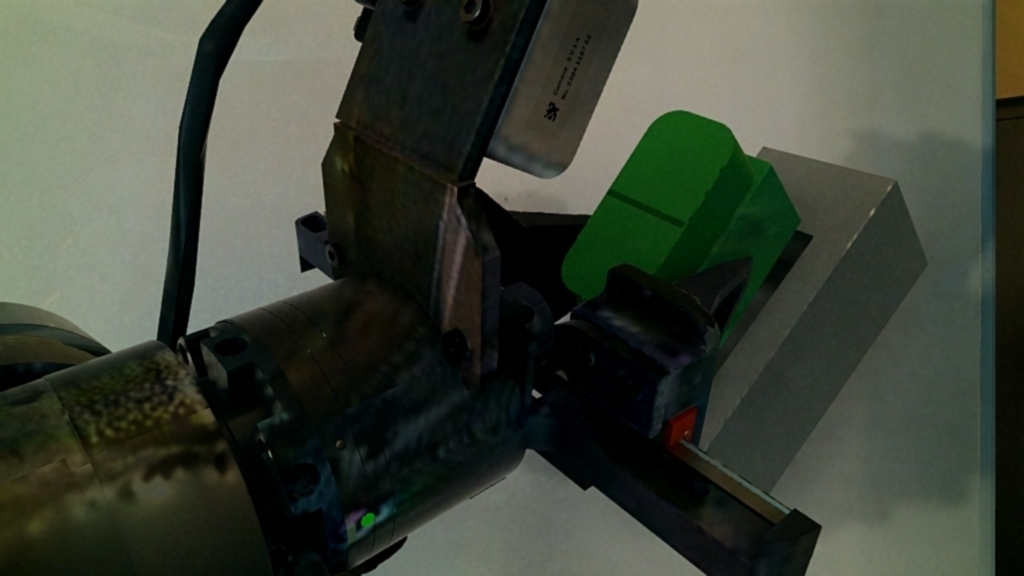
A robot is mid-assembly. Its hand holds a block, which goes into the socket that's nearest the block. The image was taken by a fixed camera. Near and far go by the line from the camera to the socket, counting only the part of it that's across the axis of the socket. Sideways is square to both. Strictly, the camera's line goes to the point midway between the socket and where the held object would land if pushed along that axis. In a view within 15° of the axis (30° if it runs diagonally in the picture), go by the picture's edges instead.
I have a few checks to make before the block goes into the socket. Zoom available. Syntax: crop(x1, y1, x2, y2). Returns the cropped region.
crop(570, 0, 1010, 440)
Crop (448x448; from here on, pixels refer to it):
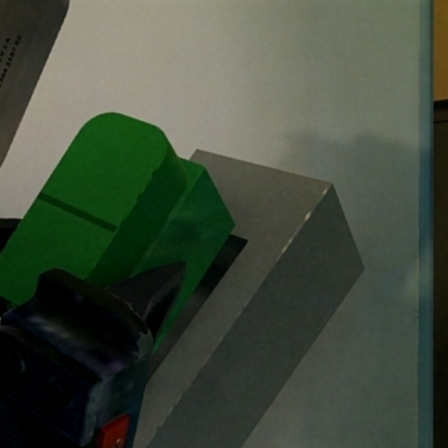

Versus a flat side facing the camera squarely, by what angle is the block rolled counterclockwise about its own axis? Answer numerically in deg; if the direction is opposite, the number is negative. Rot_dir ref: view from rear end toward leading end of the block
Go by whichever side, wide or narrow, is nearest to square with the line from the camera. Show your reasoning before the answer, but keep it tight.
Across its leading end, its midline runs from (91, 367) to (194, 206)
Square to the camera, that would run from (70, 348) to (219, 222)
So it's rolled about 19° counterclockwise
=> +19

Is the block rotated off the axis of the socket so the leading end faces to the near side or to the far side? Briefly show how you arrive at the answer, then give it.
Leading end at (143, 286)
50 mm back along its center line: (85, 222)
If it were straight, that would be at (74, 197)
The difference has a component of 24.1 px to the near side
At about 2.5 px/mm, that's 24.1 / 2.5 = 9.6 mm
Its rear end leans asin(9.6 / 50) = 11° that way, so its leading end points to the far side
=> far side

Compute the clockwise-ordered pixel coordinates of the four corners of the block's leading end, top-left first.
(155, 190), (237, 223), (130, 390), (55, 345)

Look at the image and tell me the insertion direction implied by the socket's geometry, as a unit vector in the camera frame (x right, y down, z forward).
[0.56, 0.50, 0.66]

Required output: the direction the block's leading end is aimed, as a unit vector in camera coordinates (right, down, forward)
[0.52, 0.35, 0.78]

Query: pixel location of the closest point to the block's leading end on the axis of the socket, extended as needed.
(143, 287)

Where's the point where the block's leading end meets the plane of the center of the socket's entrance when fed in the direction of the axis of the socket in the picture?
(153, 300)
